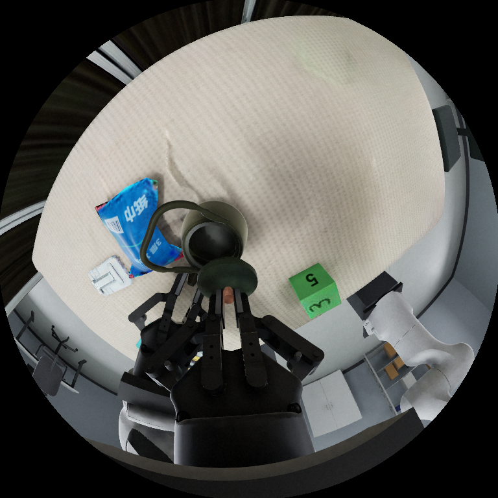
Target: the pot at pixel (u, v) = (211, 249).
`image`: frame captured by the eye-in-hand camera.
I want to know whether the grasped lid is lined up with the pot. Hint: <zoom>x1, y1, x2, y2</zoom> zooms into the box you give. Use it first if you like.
<zoom>160, 200, 320, 360</zoom>
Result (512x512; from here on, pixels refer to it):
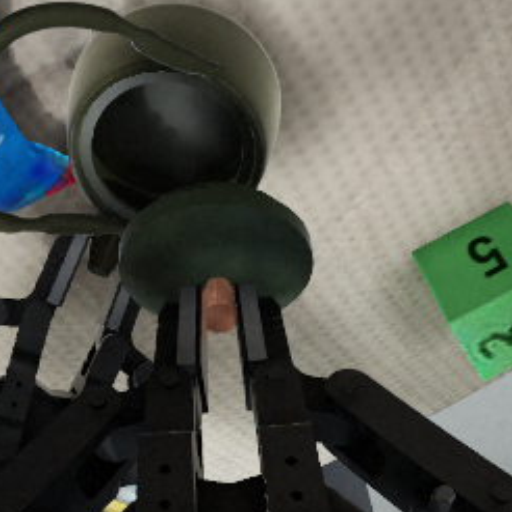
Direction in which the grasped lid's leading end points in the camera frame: [-0.12, -0.63, 0.77]
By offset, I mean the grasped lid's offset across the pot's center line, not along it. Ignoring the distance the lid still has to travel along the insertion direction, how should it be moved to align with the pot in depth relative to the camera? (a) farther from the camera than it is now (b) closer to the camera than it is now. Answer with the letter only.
b
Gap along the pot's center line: 27 mm
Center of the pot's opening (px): (165,158)
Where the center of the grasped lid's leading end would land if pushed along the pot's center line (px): (214,201)
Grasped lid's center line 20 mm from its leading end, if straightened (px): (215,276)
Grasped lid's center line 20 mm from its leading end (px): (217,285)
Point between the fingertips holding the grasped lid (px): (220,319)
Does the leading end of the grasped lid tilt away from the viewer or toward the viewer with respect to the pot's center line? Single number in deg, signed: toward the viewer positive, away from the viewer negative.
13
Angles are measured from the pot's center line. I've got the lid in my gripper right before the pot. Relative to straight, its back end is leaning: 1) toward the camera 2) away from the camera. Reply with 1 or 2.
2
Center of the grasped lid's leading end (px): (214,241)
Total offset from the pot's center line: 26 mm
